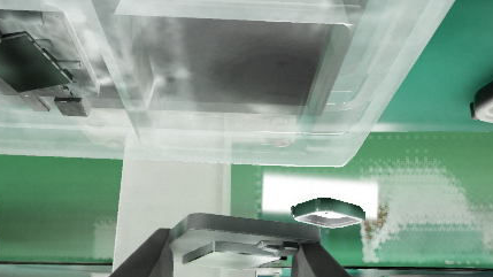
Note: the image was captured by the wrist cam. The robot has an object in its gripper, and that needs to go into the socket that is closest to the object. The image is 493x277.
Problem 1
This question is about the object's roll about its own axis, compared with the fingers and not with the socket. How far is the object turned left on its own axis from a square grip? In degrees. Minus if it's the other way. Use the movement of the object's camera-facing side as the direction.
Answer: -20.2
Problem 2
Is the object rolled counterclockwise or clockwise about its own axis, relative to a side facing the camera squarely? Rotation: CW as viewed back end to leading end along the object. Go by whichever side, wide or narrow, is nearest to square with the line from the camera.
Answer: clockwise
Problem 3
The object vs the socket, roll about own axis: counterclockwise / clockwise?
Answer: clockwise
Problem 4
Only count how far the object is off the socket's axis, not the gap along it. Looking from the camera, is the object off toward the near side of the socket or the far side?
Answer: Far side
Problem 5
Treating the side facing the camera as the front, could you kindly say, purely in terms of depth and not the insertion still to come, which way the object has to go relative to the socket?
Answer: Toward the front
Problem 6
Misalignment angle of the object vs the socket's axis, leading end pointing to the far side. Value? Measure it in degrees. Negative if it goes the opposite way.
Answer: 0.3
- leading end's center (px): (228, 238)
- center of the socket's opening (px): (232, 100)
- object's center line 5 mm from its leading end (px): (228, 259)
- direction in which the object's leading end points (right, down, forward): [0.01, -0.94, 0.35]
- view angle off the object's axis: 77.6 degrees
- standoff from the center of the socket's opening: 34 mm
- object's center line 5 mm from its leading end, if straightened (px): (227, 259)
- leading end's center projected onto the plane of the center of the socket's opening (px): (233, 105)
